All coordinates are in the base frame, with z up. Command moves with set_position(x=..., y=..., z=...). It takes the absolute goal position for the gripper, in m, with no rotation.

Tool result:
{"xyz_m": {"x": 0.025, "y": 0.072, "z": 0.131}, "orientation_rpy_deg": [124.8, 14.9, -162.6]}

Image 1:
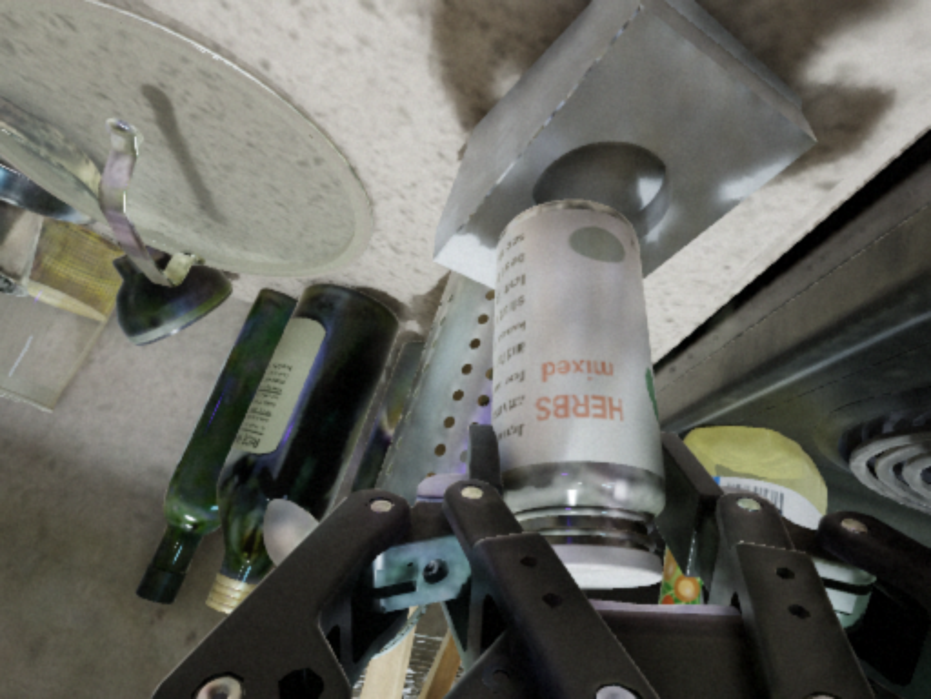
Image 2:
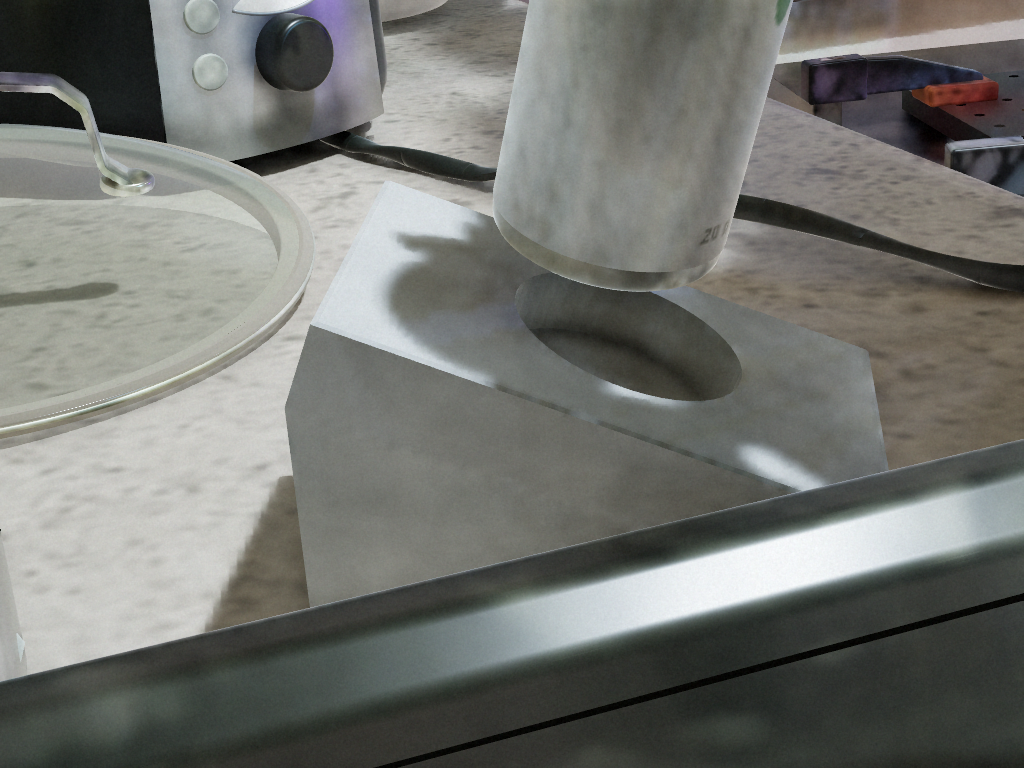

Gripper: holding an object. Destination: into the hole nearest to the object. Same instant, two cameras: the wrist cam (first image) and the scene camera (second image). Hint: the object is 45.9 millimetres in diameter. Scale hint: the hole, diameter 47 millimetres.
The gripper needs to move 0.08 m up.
set_position(x=0.025, y=0.072, z=0.211)
